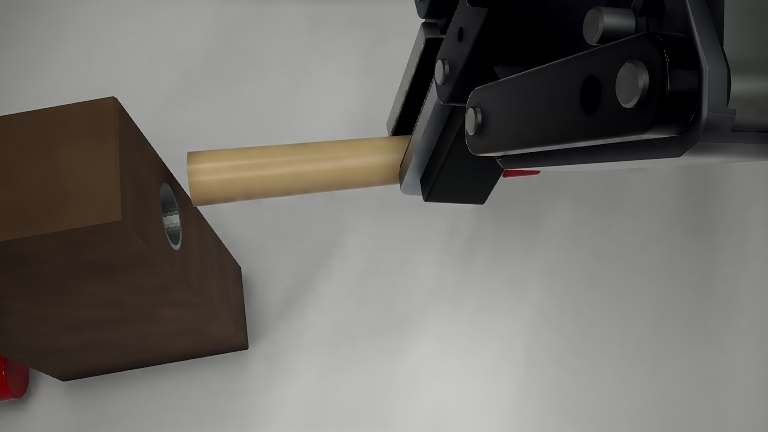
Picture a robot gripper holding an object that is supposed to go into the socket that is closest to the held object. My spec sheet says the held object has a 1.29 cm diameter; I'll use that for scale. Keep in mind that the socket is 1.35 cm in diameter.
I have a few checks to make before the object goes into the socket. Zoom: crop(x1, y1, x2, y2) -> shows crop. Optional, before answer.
crop(120, 50, 400, 330)
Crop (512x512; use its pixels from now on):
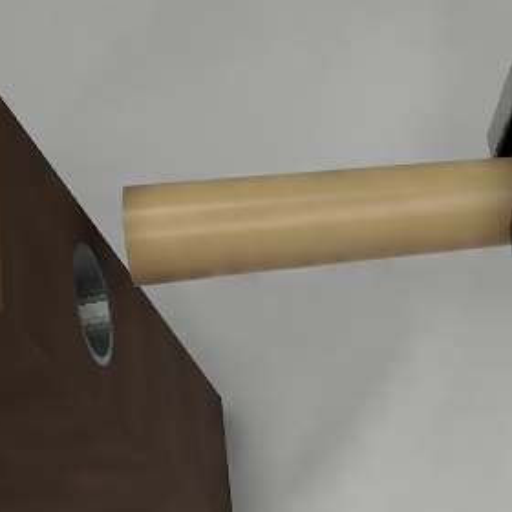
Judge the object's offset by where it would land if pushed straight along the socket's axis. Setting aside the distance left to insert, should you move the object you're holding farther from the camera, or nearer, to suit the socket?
Nearer
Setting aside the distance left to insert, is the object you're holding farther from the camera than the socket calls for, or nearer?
Farther
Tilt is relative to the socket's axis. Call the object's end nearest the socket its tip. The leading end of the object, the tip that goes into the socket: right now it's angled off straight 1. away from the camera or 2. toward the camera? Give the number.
2
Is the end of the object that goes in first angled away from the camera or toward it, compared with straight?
toward
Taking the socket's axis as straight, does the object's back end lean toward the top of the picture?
No
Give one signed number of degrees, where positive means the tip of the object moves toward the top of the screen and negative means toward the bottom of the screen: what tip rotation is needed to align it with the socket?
-5
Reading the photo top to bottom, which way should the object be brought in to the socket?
Toward the bottom
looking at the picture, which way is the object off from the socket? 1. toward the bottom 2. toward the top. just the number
2
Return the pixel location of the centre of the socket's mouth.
(93, 304)
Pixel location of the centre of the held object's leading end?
(130, 236)
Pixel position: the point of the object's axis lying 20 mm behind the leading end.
(287, 221)
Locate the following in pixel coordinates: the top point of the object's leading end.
(124, 186)
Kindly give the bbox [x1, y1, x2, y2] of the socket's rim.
[75, 250, 110, 357]
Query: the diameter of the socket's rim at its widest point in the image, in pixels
108
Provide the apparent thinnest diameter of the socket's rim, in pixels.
29
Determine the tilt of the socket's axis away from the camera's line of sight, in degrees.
75
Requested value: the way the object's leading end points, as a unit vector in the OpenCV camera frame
[-0.99, 0.10, -0.12]
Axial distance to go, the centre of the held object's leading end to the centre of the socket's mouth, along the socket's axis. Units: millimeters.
5 mm
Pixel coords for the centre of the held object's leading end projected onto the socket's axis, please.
(131, 297)
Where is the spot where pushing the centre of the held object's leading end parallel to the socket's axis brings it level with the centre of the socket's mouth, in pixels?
(92, 243)
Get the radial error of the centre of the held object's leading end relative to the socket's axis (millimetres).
9
